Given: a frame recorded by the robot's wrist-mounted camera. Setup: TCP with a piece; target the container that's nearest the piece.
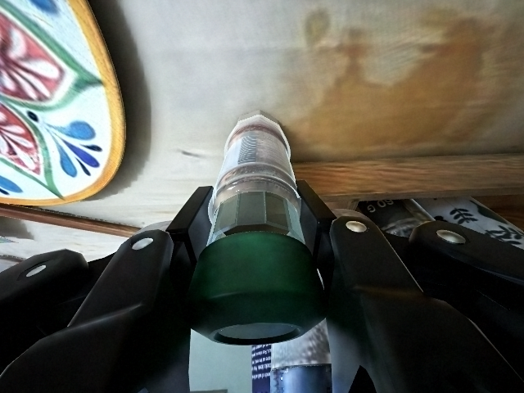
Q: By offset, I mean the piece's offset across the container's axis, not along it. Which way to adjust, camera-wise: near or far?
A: Near.

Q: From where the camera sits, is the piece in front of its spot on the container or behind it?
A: behind
